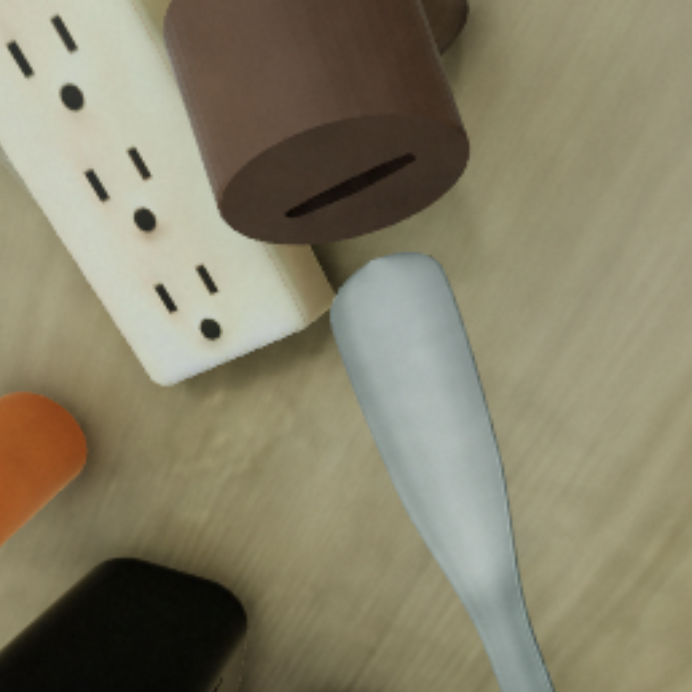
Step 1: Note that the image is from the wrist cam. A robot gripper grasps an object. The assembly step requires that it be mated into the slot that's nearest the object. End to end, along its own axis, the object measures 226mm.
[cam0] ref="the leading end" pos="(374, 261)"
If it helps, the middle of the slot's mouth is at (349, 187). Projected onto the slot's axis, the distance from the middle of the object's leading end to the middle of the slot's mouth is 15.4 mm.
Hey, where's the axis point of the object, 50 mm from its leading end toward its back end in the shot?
(472, 539)
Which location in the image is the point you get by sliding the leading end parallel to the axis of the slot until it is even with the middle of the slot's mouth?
(346, 177)
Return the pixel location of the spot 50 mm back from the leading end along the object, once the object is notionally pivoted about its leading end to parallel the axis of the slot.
(468, 540)
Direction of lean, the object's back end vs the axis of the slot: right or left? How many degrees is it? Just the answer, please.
right, 1°
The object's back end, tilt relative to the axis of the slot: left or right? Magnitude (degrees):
right, 1°
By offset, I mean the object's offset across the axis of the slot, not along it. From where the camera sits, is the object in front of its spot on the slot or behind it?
in front
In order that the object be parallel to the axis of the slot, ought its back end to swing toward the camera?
no
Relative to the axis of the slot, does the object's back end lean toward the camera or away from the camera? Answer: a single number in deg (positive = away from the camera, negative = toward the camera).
-2
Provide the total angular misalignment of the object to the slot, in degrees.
2°
